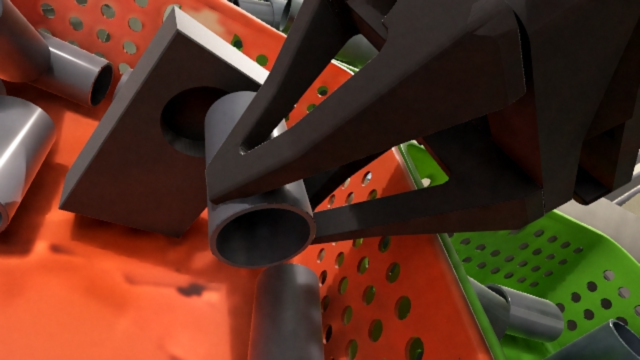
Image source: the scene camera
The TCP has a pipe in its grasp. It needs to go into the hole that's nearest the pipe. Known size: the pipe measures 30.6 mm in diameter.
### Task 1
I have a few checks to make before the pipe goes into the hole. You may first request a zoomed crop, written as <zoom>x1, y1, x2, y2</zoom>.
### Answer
<zoom>80, 0, 380, 300</zoom>
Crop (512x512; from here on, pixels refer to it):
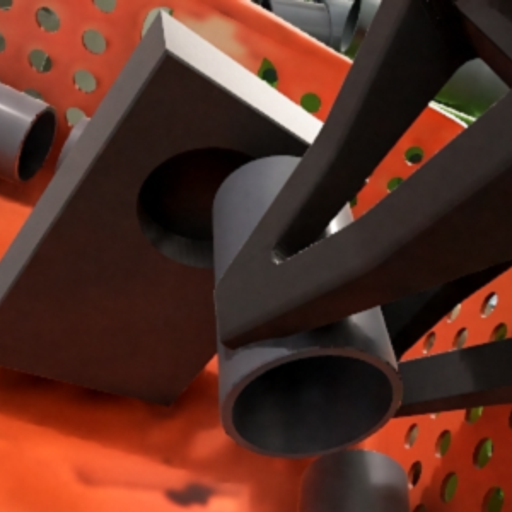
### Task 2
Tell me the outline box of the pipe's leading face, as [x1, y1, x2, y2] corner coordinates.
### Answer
[212, 155, 348, 264]
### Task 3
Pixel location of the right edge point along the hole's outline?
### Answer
[286, 197]
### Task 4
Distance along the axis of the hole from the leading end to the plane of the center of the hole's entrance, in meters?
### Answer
0.006 m
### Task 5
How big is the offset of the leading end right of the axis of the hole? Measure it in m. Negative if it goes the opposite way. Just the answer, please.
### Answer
+0.015
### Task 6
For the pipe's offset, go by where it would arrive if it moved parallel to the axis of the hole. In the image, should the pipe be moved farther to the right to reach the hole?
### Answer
No
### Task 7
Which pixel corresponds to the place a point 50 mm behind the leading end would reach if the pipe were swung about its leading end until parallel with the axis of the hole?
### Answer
[334, 377]
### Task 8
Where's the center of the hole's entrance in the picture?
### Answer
[215, 212]
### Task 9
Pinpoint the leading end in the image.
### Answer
[282, 214]
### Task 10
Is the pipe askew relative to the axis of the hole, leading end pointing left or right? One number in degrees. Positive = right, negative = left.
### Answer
+5
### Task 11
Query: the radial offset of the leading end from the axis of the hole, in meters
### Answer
0.015 m
